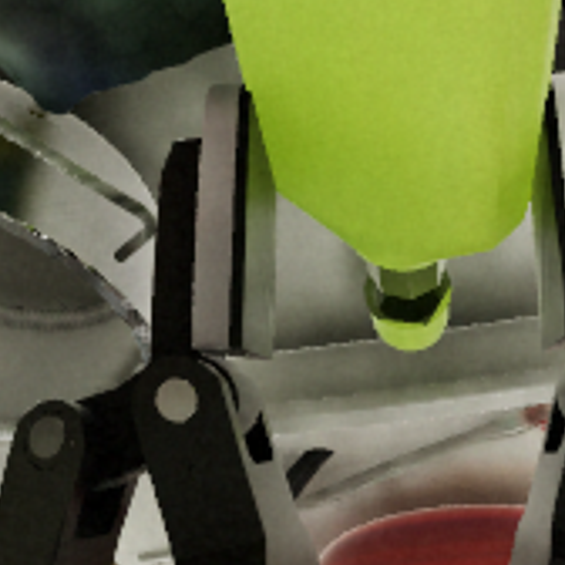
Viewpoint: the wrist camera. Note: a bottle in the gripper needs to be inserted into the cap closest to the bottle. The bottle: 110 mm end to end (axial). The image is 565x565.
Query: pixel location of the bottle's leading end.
(406,265)
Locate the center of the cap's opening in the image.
(407,289)
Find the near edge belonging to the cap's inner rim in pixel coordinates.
(411,322)
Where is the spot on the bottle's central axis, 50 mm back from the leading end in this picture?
(393,73)
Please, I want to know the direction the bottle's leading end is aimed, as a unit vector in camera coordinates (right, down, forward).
[0.01, 0.62, 0.79]
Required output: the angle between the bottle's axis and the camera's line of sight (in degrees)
32 deg
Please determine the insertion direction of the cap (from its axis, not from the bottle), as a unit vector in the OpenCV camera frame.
[0.01, 0.53, 0.85]
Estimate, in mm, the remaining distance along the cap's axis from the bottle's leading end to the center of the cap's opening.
30 mm
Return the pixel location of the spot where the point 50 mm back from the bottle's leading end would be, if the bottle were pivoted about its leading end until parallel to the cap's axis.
(389,101)
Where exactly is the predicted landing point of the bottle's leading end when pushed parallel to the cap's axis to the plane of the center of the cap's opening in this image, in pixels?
(413,324)
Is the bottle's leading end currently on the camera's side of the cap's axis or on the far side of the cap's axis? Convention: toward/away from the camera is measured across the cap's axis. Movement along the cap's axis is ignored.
Camera's side
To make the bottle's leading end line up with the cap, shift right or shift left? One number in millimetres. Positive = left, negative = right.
0
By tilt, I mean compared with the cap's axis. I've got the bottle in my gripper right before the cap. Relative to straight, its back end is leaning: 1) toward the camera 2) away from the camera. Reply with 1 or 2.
2
